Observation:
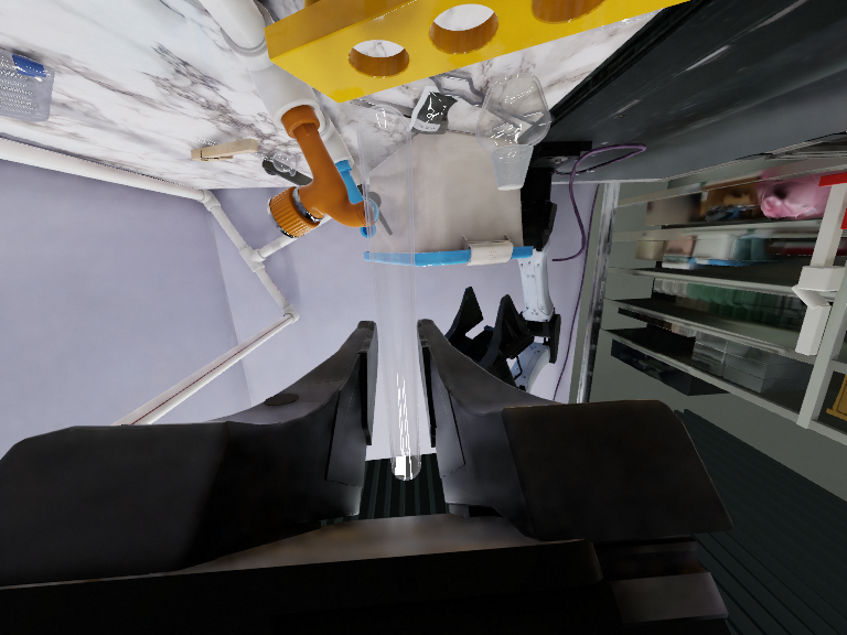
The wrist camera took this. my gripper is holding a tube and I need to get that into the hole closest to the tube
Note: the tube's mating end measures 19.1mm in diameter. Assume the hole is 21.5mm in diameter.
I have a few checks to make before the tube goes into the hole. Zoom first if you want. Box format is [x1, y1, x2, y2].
[110, 0, 540, 430]
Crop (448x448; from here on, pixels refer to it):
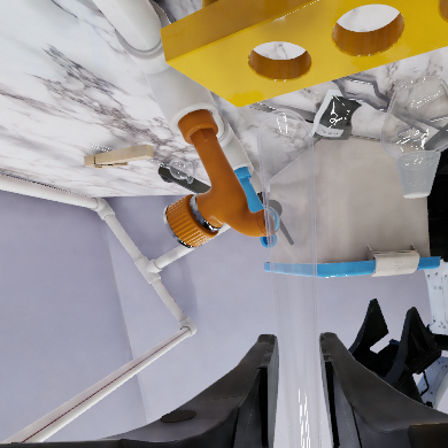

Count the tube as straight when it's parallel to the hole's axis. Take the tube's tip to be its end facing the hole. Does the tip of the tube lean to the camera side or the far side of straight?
It leans to the camera side, by 14.7°.

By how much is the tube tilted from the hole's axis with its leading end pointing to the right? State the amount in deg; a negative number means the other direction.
0.0

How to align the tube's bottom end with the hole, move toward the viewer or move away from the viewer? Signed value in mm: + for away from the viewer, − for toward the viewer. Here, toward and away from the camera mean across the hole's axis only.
10

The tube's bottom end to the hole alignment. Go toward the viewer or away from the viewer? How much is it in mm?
away, 10 mm
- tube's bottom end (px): (283, 108)
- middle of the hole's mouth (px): (280, 63)
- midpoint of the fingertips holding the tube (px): (297, 327)
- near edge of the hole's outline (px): (279, 42)
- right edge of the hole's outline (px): (311, 63)
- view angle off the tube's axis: 82.5°
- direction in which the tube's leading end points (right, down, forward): [-0.01, -0.88, -0.48]
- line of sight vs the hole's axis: 62.6°
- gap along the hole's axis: 18 mm
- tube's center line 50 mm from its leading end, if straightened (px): (293, 261)
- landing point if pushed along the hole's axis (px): (278, 43)
